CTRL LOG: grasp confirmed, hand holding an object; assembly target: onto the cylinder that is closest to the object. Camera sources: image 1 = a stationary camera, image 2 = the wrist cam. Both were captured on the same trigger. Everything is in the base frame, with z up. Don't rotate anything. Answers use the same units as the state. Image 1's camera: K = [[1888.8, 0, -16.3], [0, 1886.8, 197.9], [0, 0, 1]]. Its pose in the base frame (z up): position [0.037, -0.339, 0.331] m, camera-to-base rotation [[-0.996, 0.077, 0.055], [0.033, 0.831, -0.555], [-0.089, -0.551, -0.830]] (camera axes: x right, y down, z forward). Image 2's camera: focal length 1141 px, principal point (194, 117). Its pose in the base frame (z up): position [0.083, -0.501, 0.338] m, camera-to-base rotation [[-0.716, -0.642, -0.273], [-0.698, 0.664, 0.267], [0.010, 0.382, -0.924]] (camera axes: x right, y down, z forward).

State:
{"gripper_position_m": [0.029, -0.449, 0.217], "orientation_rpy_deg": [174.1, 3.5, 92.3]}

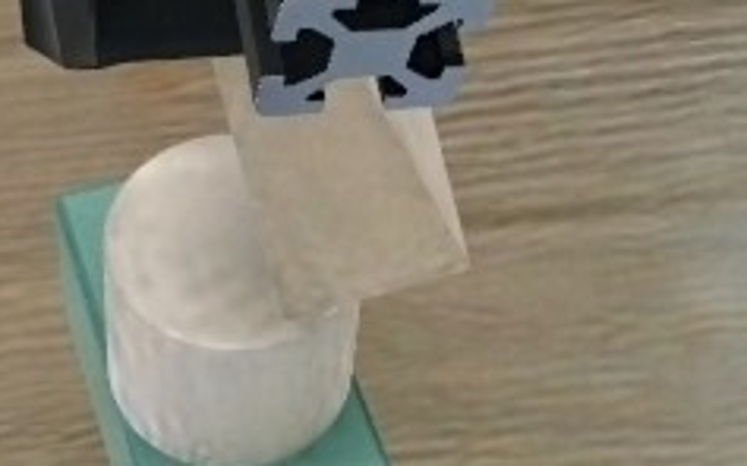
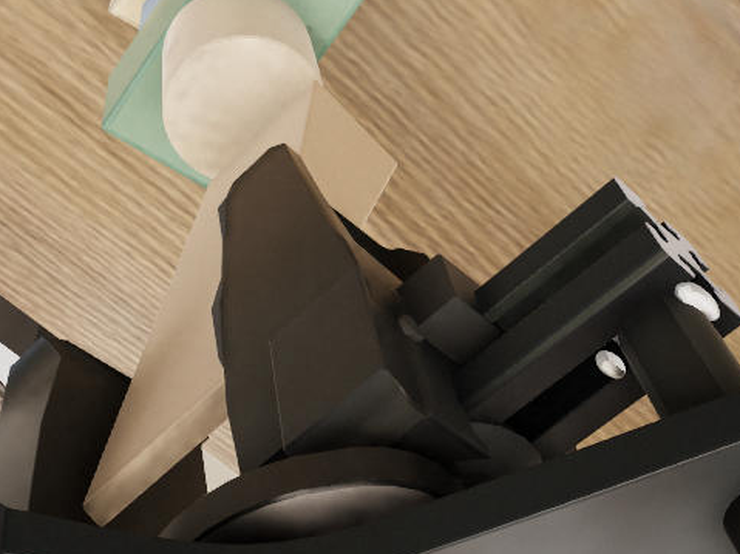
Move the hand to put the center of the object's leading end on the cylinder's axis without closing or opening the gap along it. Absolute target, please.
[0.041, -0.448, 0.217]
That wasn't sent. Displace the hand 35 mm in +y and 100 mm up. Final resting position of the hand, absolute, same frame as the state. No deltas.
[0.029, -0.414, 0.317]
